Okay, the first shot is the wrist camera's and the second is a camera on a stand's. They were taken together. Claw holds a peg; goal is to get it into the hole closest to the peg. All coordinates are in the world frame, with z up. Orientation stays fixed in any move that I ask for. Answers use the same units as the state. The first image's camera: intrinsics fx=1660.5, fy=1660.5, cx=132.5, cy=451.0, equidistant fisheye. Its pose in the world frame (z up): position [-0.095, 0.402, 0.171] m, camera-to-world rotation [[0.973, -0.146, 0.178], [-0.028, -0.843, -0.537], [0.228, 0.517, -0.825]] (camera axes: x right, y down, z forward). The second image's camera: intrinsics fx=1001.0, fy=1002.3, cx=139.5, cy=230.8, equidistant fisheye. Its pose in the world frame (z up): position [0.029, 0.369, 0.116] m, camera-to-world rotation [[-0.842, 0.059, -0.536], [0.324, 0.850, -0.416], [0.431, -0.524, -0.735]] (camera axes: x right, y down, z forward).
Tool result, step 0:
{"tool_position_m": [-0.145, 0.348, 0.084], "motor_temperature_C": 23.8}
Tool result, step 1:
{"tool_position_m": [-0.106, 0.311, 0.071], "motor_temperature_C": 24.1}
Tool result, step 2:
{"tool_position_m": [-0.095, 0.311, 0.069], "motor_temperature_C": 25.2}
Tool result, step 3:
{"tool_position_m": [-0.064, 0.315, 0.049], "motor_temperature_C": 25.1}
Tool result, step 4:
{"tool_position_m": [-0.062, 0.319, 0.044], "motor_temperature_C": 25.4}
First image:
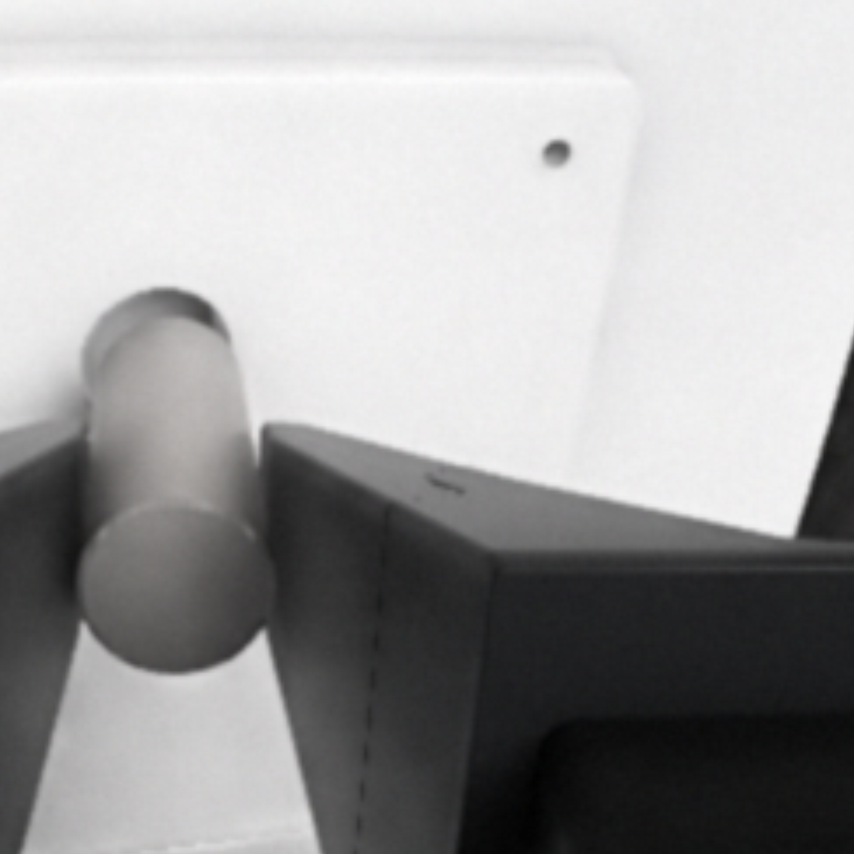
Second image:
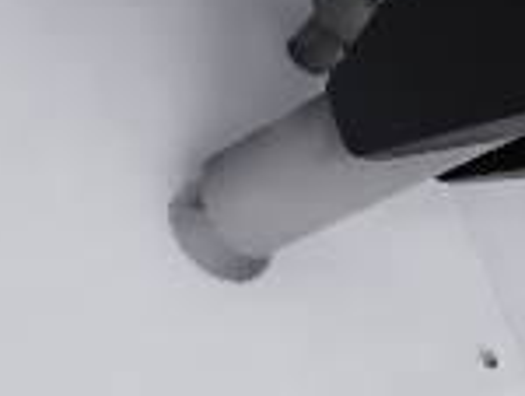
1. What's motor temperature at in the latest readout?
25.4 C
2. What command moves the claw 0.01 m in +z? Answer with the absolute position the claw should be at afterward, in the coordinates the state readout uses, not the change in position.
[-0.062, 0.319, 0.054]
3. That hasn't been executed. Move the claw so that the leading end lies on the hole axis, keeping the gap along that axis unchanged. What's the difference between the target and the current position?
[0.000, 0.001, 0.000]
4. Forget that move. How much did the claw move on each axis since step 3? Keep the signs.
[0.002, 0.004, -0.005]
